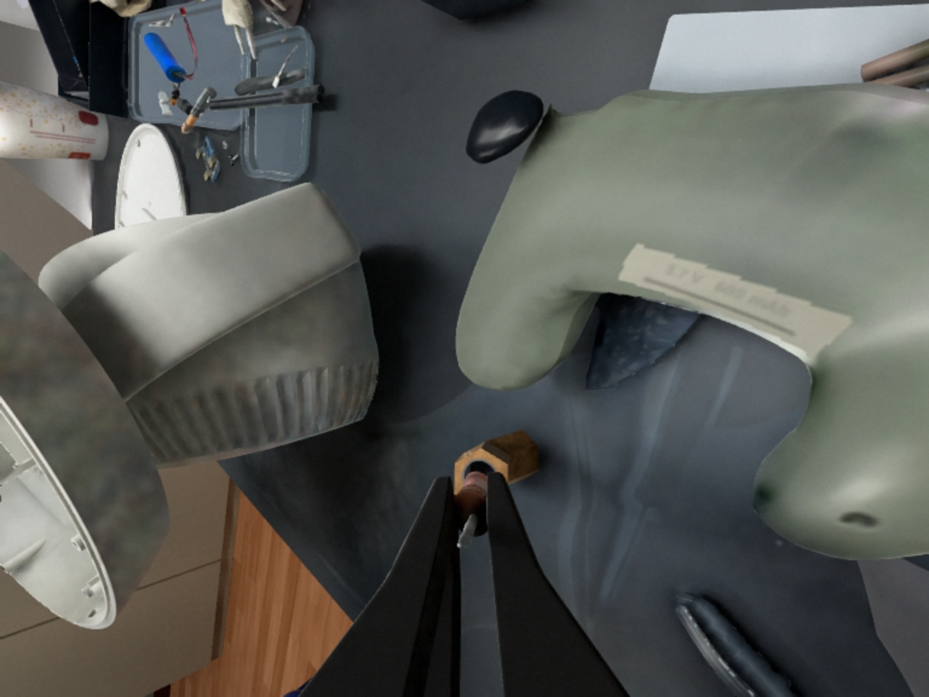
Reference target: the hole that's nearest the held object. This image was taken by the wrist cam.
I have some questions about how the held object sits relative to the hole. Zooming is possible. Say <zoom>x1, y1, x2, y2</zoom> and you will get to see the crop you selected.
<zoom>430, 420, 560, 550</zoom>
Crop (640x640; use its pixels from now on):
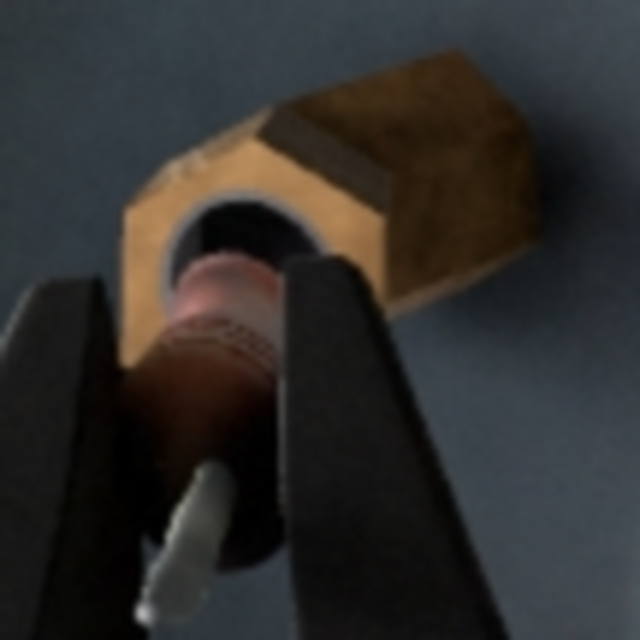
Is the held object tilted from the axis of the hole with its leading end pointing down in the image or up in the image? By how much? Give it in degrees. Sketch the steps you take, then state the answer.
Leading end at (239, 328)
50 mm back along its center line: (228, 384)
If it were straight, that would be at (186, 458)
The difference has a component of 74.1 px up in the image
At about 17.97 px/mm, that's 74.1 / 17.97 = 4.1 mm
Its back end leans asin(4.1 / 50) = 5° that way, so its leading end points down in the image
So: 5° down
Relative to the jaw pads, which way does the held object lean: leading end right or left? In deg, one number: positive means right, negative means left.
-3
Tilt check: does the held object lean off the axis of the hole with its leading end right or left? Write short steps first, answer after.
Leading end at (239, 328)
50 mm back along its center line: (228, 384)
If it were straight, that would be at (186, 458)
The difference has a component of 42.0 px right
At about 17.55 px/mm, that's 42.0 / 17.55 = 2.4 mm
Its back end leans asin(2.4 / 50) = 3° that way, so its leading end points left
So: Left
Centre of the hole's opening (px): (253, 289)
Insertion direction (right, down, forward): [0.08, 0.09, 0.99]
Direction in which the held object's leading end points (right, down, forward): [0.04, 0.18, 0.98]
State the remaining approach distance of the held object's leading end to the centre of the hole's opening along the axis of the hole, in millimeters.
Hard to tell when looking along the axis: probably 2 to 27 mm. A side view would help.
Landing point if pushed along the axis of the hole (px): (253, 293)
